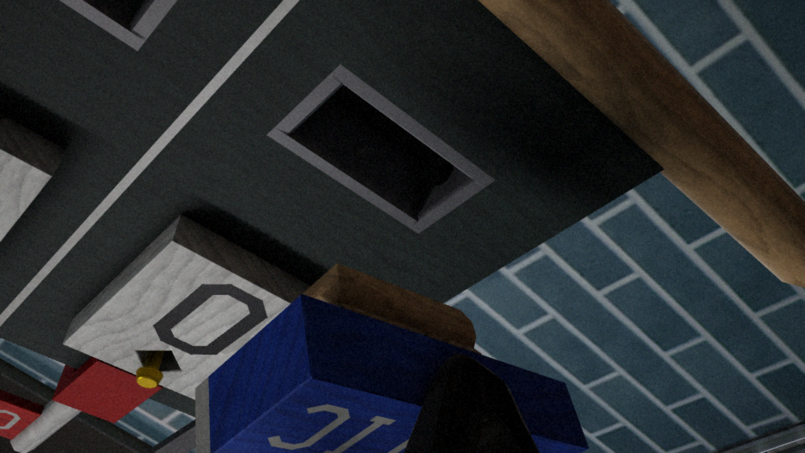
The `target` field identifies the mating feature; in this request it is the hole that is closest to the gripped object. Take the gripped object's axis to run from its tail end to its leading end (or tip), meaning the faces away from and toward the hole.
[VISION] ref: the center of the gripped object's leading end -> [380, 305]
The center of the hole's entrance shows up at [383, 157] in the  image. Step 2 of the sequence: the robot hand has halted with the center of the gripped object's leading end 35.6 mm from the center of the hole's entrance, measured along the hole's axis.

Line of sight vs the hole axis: 42.0°
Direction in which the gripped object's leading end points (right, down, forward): [-0.19, -0.75, 0.63]
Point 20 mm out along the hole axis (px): [379, 217]
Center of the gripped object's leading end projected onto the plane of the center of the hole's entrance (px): [387, 194]

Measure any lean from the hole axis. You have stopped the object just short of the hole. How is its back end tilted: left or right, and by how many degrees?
Right, 12.5°

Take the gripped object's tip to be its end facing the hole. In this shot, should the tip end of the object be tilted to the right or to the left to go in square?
It should be tilted to the right.

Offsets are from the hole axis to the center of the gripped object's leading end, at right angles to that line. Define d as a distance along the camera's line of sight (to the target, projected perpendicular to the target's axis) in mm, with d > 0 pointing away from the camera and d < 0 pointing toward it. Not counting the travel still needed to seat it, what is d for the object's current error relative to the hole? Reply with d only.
12.3

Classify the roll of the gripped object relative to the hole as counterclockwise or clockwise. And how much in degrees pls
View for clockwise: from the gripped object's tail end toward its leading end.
Counterclockwise, 0.4°

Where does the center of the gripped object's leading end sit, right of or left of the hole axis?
Right

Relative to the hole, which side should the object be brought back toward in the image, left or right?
Left

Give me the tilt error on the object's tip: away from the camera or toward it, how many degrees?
Toward the camera, 2.2°

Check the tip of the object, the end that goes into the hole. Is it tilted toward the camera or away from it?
Toward the camera
